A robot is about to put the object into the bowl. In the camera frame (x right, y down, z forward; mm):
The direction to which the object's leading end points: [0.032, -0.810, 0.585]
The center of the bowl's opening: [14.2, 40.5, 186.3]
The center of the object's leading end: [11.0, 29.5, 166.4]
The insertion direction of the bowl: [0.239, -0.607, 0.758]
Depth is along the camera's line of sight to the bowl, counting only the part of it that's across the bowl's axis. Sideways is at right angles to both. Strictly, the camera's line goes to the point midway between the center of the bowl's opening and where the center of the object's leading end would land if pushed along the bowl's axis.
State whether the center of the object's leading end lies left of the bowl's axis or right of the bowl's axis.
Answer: left

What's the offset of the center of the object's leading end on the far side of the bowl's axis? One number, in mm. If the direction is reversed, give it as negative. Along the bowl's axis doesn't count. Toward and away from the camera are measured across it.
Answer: -21

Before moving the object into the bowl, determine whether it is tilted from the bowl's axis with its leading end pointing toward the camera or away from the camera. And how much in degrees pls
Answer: toward, 14.4°

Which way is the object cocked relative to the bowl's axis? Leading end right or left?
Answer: left
